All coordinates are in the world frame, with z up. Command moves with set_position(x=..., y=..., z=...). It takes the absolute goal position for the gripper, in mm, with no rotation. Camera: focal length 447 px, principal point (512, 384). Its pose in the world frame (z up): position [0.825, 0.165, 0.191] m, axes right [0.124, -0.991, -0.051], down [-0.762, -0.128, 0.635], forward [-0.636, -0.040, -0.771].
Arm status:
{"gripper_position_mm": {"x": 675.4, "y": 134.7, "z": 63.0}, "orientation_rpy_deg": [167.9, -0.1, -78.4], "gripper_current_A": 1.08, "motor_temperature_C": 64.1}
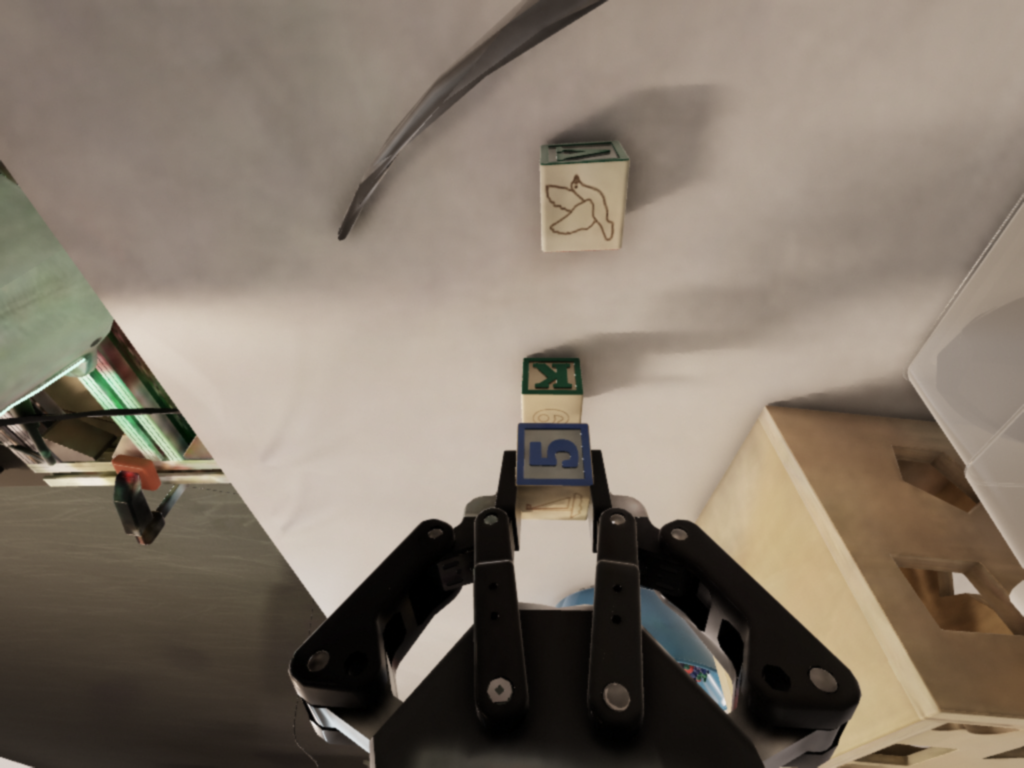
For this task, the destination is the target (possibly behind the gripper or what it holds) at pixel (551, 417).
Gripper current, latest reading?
1.08 A

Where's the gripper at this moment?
{"x": 675.4, "y": 134.7, "z": 63.0}

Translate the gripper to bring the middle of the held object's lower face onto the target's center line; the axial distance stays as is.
set_position(x=668.4, y=133.2, z=63.0)
